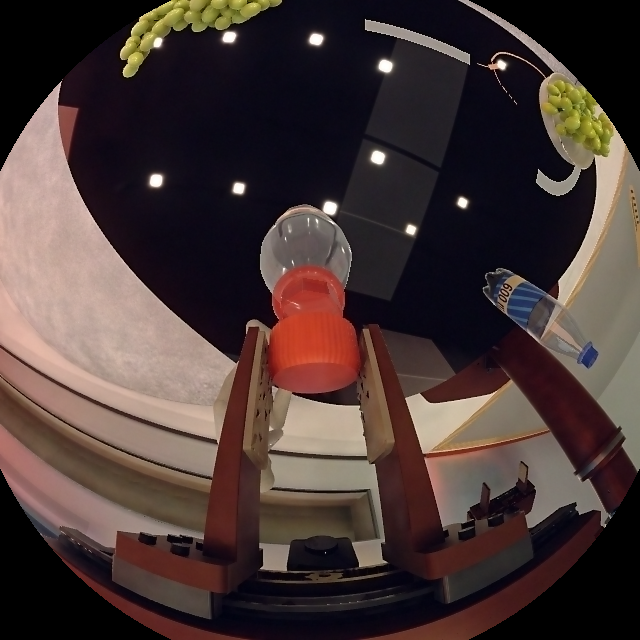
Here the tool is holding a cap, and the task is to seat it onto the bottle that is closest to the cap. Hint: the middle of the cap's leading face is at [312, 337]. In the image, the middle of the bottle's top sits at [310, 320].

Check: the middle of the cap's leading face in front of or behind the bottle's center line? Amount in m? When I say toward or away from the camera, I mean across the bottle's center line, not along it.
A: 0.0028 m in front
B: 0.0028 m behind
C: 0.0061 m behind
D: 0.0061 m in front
B

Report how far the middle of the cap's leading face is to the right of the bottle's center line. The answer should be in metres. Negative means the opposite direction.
0.0004

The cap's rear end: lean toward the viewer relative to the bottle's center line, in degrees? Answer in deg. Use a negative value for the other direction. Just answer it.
-25

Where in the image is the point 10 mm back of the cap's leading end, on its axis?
[314, 363]

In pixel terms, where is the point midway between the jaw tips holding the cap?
[313, 350]

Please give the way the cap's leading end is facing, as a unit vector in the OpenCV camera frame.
[-0.07, -0.81, 0.58]

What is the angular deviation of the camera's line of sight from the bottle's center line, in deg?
30 deg

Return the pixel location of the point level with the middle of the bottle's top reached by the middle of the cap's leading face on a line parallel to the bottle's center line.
[311, 326]

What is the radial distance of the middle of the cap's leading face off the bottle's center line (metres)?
0.0028 m
